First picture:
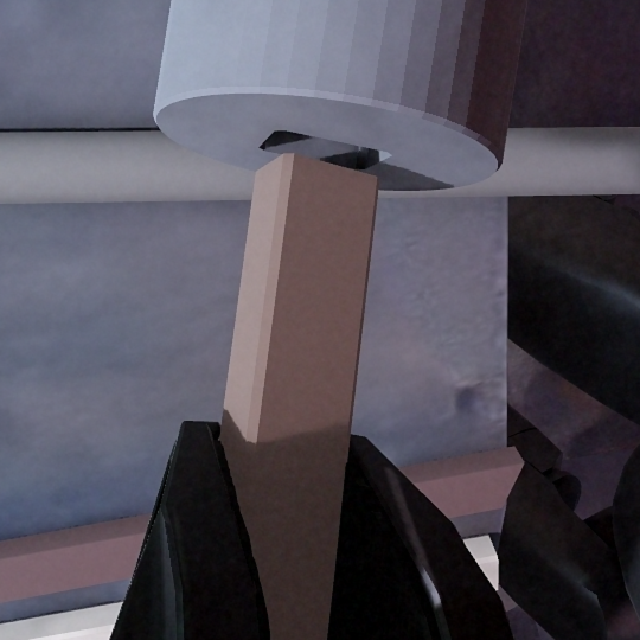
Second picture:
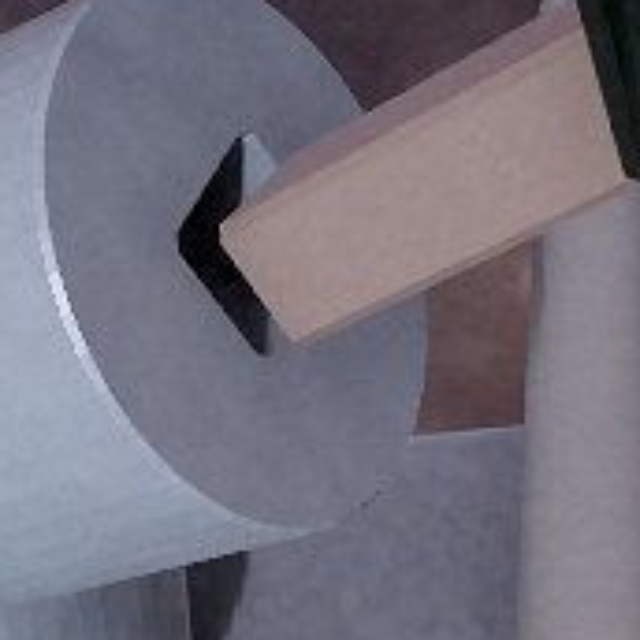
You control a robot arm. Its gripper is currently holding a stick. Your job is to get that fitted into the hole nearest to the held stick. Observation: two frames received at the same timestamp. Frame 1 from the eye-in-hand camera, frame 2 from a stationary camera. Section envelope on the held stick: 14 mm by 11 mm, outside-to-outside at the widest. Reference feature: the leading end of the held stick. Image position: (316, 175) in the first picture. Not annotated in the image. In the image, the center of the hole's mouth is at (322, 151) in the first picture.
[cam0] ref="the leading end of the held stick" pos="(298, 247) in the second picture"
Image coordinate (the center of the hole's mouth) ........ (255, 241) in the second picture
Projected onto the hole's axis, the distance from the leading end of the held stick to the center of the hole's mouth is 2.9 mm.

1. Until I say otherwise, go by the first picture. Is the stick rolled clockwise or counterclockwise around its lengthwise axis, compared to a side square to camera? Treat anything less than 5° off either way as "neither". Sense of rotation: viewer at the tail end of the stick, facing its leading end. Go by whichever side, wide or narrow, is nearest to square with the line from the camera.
Clockwise
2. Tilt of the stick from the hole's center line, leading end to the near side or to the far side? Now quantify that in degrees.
Far side, 7°
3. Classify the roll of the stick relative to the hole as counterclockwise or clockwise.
Clockwise
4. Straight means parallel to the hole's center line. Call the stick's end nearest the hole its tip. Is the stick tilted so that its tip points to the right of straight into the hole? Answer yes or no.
no
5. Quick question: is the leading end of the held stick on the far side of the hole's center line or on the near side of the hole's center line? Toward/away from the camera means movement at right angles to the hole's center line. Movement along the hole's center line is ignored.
Far side
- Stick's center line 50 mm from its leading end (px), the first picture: (268, 560)
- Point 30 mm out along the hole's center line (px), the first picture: (287, 377)
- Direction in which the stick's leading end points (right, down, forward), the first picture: [0.13, -0.98, 0.13]
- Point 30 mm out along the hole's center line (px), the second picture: (589, 120)
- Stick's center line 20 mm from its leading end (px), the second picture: (497, 144)
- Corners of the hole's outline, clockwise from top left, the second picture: (245, 122), (331, 240), (266, 366), (170, 242)
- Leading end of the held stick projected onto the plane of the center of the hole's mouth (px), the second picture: (269, 258)
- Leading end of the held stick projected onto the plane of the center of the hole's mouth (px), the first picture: (320, 154)
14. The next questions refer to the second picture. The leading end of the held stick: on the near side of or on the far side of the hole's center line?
Far side
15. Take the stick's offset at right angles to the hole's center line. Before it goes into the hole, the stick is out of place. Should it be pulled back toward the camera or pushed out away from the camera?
Pulled back
